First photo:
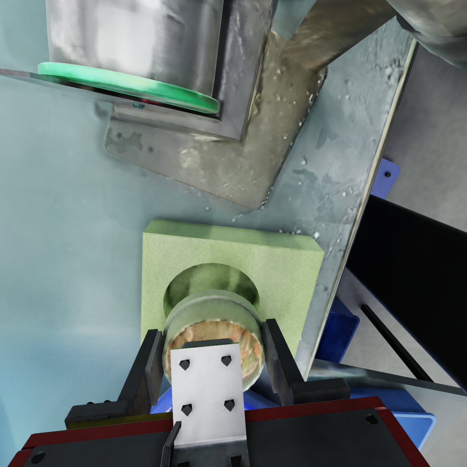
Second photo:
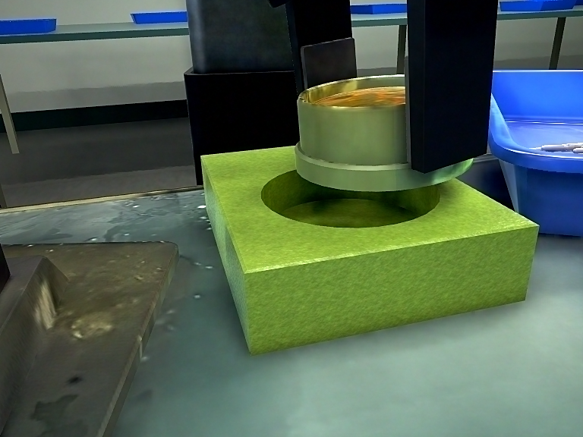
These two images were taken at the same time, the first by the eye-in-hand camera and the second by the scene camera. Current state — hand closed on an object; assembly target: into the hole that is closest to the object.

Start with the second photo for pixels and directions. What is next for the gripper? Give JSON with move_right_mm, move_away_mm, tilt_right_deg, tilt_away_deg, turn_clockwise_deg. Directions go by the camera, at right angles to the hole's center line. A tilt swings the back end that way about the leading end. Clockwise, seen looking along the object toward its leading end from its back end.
{"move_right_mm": -13.5, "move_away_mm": -9.7, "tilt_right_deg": 4, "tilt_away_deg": 1, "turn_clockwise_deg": 0}
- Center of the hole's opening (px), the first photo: (211, 306)
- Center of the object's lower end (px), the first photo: (213, 331)
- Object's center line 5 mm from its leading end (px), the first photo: (213, 336)
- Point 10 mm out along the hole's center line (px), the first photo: (211, 314)
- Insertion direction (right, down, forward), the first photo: [-0.05, -0.36, 0.93]
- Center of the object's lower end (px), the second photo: (381, 162)
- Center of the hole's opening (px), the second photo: (348, 190)
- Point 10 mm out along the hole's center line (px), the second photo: (349, 167)
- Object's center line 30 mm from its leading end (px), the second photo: (380, 91)
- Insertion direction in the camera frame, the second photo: [0.03, 0.91, 0.41]
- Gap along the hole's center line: 9.6 mm
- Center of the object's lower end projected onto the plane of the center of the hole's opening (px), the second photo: (380, 183)
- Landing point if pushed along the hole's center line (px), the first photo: (214, 323)

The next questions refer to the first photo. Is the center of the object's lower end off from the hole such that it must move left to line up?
Yes

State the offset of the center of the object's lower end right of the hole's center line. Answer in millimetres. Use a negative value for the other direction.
+2.0
